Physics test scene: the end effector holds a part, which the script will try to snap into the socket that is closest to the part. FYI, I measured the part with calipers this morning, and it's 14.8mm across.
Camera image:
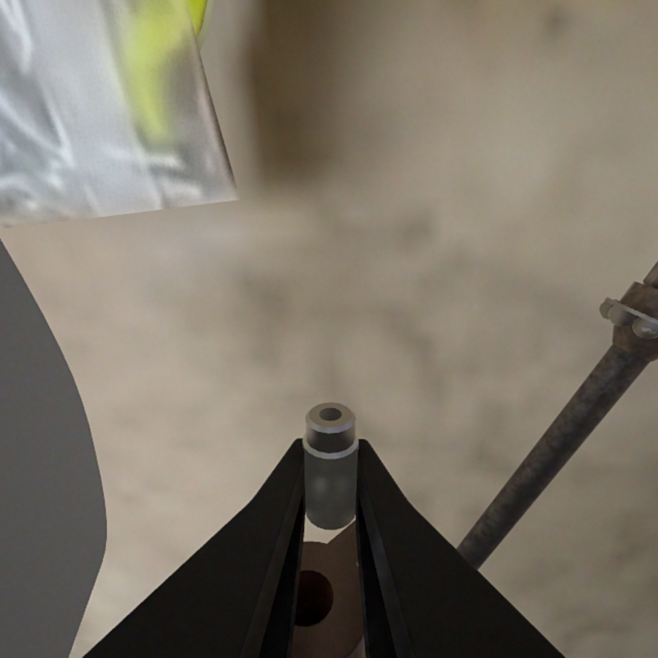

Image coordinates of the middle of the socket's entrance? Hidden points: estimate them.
[306, 596]
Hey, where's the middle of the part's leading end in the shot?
[330, 512]
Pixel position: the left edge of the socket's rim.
[278, 598]
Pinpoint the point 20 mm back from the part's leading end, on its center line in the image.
[330, 457]
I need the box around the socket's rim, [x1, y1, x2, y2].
[278, 570, 333, 626]
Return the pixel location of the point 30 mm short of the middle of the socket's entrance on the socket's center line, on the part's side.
[302, 521]
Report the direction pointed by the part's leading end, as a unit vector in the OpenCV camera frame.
[0.00, 0.93, 0.36]
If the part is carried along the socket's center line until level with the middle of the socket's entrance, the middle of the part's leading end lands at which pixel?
[331, 583]
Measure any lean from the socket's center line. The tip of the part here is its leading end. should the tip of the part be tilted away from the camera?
no
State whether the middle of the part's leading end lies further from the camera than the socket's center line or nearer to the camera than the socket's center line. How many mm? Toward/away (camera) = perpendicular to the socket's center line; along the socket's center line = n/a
3.5 mm further
